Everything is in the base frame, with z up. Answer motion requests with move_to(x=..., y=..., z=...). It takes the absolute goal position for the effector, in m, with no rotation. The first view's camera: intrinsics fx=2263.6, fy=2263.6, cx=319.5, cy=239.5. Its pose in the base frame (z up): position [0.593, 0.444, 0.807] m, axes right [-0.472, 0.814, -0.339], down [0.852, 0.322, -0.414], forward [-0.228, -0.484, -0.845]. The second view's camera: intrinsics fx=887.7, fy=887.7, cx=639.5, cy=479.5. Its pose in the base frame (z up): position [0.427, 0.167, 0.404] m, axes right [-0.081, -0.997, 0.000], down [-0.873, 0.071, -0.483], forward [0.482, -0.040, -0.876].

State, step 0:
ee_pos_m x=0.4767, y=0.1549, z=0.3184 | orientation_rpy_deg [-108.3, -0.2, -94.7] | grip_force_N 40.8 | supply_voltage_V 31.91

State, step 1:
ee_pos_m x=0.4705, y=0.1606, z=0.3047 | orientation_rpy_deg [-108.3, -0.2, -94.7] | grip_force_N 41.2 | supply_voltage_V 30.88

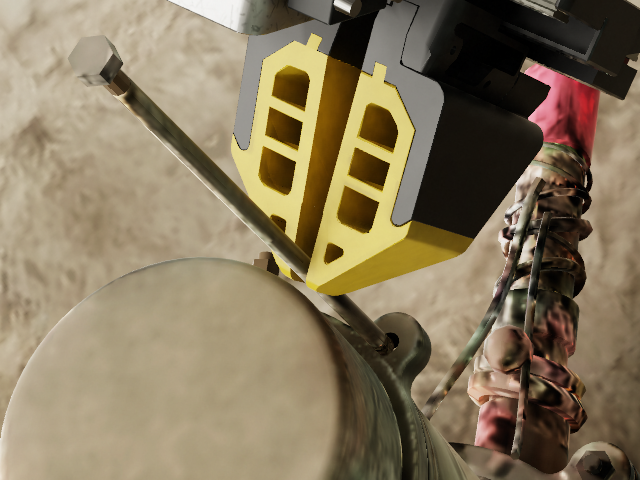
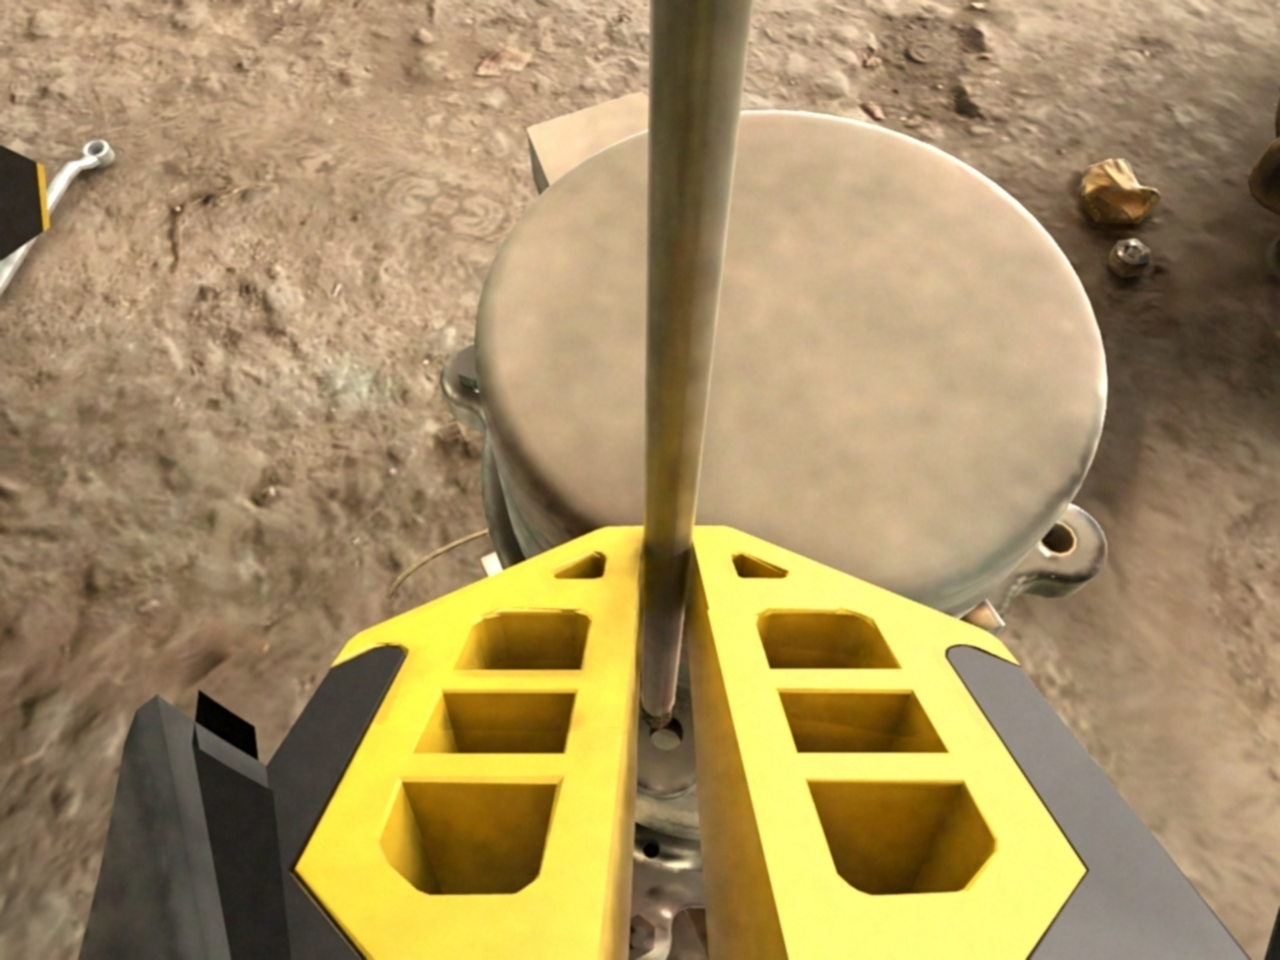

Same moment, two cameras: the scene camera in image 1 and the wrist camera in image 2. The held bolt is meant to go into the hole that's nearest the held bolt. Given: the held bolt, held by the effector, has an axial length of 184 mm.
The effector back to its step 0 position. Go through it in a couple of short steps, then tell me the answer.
Now at x=0.4705, y=0.1606, z=0.3047
Move by x=0.0062, y=-0.0057, z=0.0137
x: 0.4705 + 0.0062 = 0.4767
y: 0.1606 - 0.0057 = 0.1549
z: 0.3047 + 0.0137 = 0.3184
Final answer: move_to(x=0.4767, y=0.1549, z=0.3184)
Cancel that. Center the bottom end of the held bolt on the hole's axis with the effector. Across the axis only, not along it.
move_to(x=0.4680, y=0.1592, z=0.3047)
